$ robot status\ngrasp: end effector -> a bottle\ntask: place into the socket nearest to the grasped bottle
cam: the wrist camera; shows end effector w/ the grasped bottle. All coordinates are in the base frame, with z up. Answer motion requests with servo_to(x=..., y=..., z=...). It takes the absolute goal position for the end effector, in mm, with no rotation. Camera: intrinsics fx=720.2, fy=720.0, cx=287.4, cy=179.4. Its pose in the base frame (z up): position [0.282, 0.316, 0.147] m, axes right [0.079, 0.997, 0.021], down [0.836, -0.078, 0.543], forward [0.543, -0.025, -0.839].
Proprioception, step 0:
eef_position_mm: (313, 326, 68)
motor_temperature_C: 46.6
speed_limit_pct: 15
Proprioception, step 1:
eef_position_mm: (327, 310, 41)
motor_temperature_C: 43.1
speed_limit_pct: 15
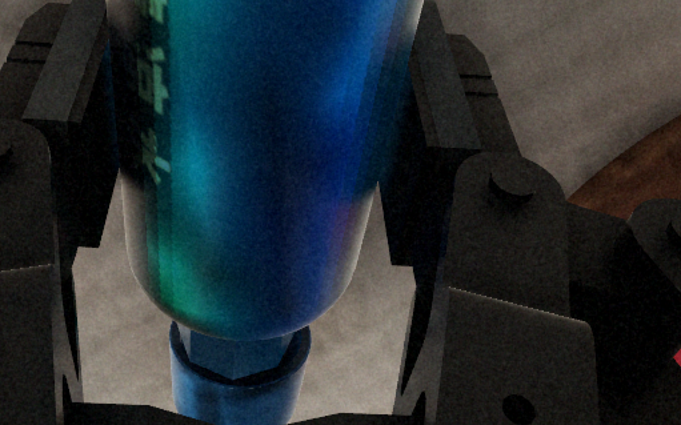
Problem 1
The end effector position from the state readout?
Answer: (327, 310, 41)

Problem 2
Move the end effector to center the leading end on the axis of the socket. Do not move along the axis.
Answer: servo_to(x=327, y=311, z=39)

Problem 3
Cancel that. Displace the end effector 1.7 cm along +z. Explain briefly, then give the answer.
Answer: Now at (327, 310, 41)
Move by (0, 0, 17)
x: 327 + 0 = 327
y: 310 + 0 = 310
z: 41 + 17 = 58
=> servo_to(x=327, y=310, z=58)

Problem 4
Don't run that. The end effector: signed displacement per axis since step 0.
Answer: (14, -16, -27)
